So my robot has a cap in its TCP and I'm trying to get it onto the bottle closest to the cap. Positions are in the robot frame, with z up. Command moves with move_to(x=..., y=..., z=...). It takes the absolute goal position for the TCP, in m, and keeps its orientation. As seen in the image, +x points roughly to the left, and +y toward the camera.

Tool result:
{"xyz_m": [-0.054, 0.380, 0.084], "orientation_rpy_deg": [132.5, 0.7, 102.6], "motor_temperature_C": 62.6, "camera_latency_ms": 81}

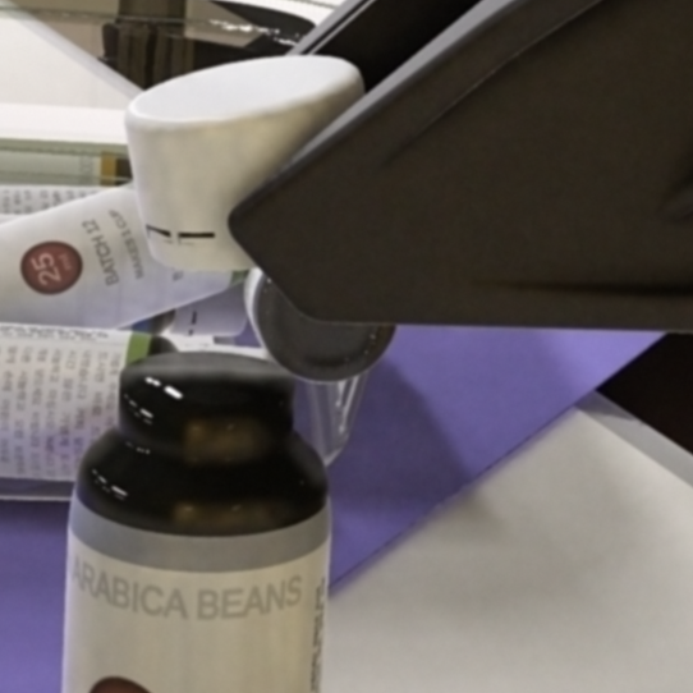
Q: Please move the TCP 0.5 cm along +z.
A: move_to(x=-0.054, y=0.380, z=0.089)

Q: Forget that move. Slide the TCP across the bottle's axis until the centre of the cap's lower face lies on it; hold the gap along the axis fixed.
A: move_to(x=-0.049, y=0.378, z=0.084)
